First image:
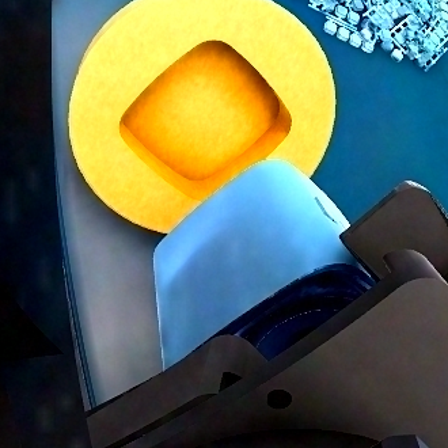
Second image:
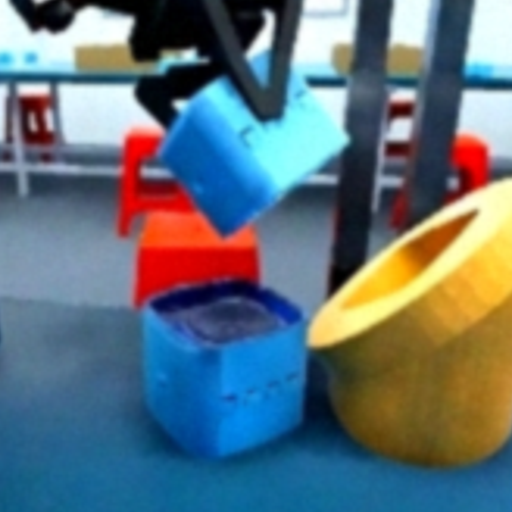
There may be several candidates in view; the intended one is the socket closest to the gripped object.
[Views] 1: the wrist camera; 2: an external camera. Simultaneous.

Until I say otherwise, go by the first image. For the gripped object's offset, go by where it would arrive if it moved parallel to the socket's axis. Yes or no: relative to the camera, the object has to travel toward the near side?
Yes
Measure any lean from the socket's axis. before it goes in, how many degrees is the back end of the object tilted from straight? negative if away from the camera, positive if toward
+2°
